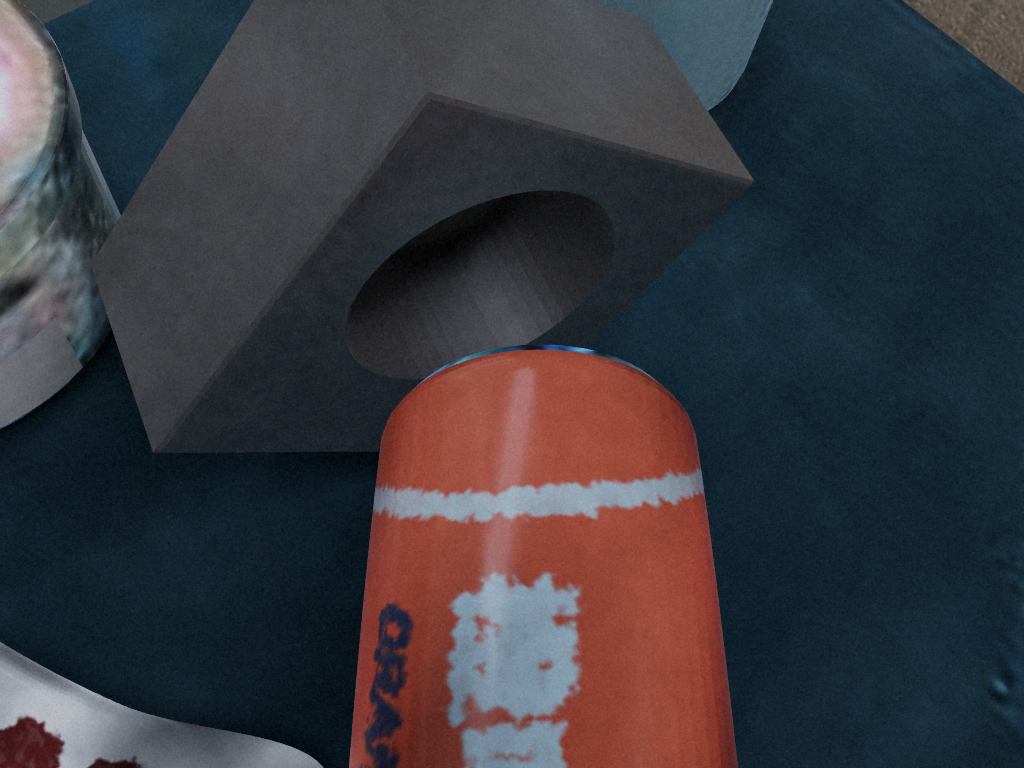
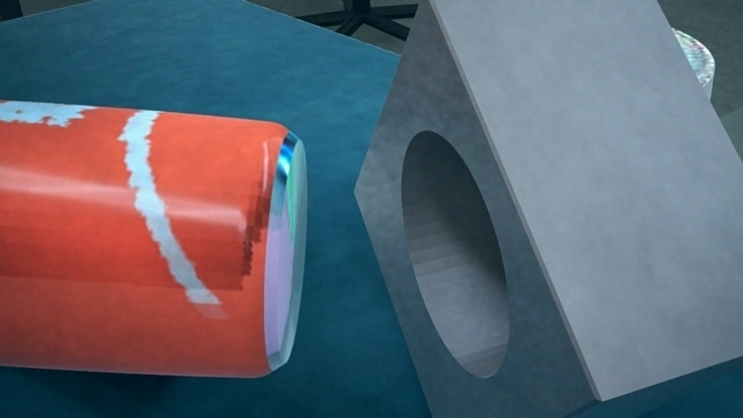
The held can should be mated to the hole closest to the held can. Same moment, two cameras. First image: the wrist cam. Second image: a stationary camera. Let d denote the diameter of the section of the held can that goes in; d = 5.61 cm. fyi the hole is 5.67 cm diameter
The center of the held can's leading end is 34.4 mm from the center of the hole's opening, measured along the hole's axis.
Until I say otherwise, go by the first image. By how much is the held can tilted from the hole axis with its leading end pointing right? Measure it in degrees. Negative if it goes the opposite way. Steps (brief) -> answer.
Leading end at (538, 425)
50 mm back along its center line: (541, 700)
If it were straight, that would be at (668, 684)
The difference has a component of 117.9 px left
At about 6.44 px/mm, that's 117.9 / 6.44 = 18.3 mm
Its rear end leans asin(18.3 / 50) = 21° that way, so its leading end points right
Answer: 21
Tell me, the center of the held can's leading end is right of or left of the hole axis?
Left
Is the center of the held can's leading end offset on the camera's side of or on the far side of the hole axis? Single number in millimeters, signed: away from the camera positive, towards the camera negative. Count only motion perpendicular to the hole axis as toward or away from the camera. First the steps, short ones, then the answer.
The first image: leading end at (538, 425), hole at (483, 291)
The second image: leading end at (293, 251), hole at (449, 254)
Let g be the gap along the axis, d the offset away from the first image's camera, and s the offset to the right in the first image
s ≈ -2.2 mm
In the first image it looks 25.2 mm out along the axis: 0.86 g + 0.5 d = 25.2
In the second image it looks -9.1 mm across the axis (down is positive): 0.94 d + 0.35 s = -9.1
Solving: g = 34.5 mm, d = -8.9 mm
Answer: -8.9
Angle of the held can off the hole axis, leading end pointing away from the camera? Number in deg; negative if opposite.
12
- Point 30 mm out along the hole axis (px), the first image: (547, 417)
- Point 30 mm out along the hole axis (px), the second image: (322, 287)
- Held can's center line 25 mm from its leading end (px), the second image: (178, 243)
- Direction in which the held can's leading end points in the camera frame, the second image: [1.00, 0.06, -0.03]
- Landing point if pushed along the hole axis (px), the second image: (440, 215)
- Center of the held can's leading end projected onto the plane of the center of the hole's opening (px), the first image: (462, 275)
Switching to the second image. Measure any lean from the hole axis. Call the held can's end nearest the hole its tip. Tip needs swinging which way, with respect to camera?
Away from the camera.
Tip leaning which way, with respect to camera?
Toward the camera.
